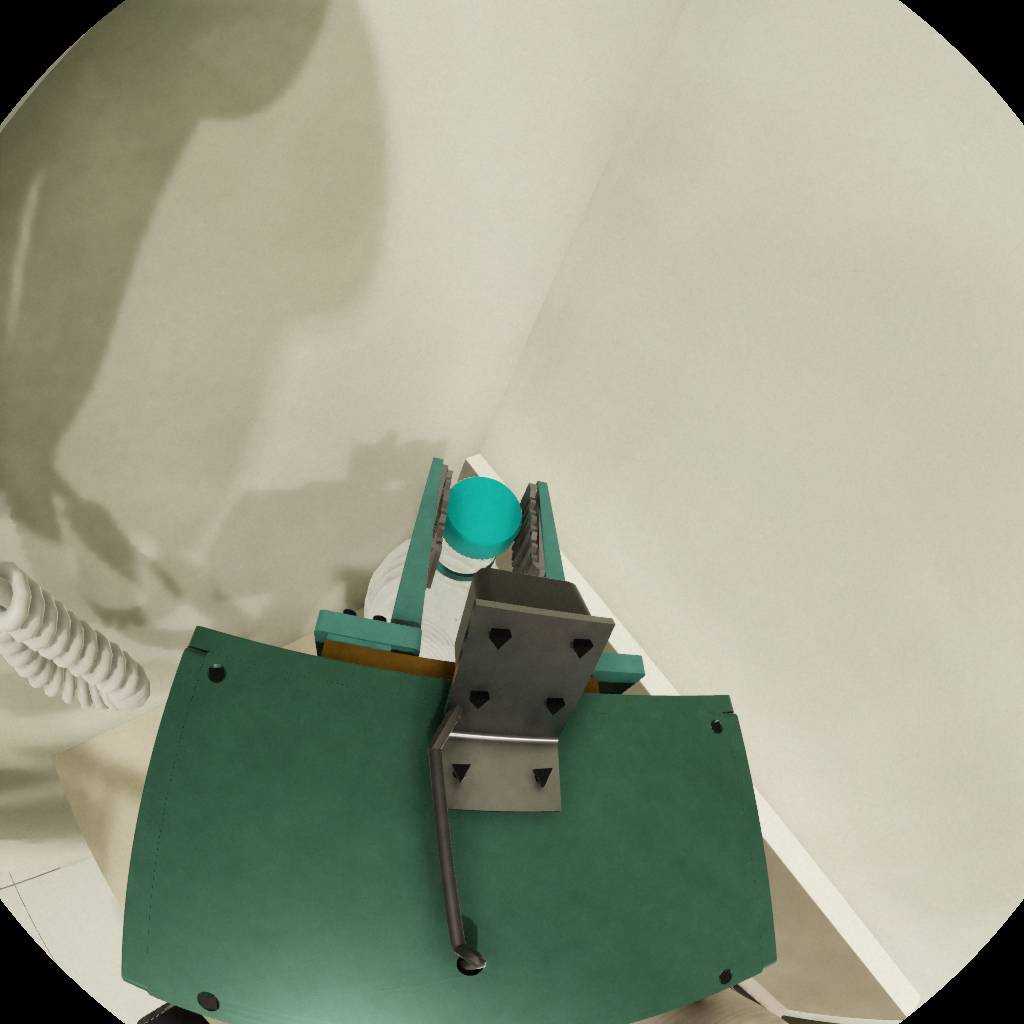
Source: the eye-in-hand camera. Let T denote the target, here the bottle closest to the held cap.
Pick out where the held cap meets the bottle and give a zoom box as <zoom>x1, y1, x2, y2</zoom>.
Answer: <zoom>410, 430, 550, 570</zoom>
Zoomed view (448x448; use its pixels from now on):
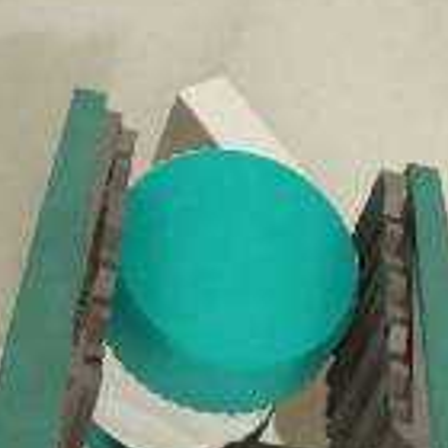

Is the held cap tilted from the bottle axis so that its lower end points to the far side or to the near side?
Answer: far side

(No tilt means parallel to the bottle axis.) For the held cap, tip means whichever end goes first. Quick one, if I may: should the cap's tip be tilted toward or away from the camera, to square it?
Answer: Toward

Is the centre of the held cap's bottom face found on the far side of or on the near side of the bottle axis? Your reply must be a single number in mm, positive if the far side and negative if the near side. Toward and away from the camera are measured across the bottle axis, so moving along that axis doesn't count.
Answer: 2.5

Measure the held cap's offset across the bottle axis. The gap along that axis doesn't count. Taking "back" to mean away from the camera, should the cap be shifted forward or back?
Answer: forward

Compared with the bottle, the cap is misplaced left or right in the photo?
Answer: Right

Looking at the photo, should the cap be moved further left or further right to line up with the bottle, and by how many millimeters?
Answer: Further left, 1.6 mm

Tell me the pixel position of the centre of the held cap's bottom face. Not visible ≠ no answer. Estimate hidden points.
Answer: [216, 298]

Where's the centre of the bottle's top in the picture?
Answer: [190, 323]

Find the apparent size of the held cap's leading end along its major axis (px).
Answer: 253 px

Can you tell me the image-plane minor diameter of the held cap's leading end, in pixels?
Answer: 218 px

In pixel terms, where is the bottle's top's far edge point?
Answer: [226, 246]

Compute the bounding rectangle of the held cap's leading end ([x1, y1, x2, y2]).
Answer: [91, 190, 337, 416]

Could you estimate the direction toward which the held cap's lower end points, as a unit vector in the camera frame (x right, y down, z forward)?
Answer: [-0.29, 0.48, 0.83]

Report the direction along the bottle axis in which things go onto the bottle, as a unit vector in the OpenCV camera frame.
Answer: [-0.32, 0.58, 0.74]

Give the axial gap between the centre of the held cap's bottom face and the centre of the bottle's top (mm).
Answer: 3.5 mm

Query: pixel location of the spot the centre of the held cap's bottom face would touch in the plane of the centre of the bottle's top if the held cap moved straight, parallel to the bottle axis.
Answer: [209, 314]
